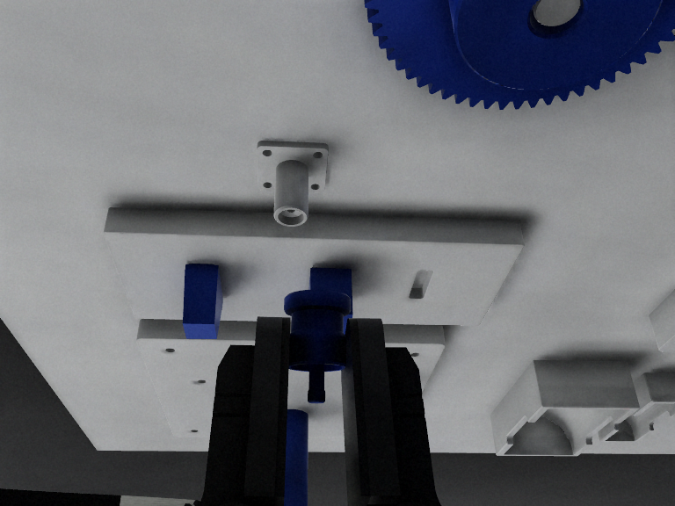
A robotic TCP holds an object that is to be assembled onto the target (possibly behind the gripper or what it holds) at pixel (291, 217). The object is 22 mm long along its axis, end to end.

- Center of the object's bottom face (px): (317, 297)
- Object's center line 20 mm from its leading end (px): (316, 390)
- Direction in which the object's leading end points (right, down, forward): [0.00, -0.95, 0.31]
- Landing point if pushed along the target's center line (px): (317, 209)
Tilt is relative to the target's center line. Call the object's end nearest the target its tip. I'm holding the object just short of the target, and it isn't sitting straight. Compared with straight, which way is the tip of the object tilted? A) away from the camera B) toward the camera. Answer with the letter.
B
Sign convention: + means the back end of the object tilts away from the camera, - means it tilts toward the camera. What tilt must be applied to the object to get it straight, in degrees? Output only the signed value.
-15
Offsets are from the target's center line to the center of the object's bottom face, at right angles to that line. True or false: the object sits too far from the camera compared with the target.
False
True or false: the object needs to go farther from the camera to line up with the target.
True
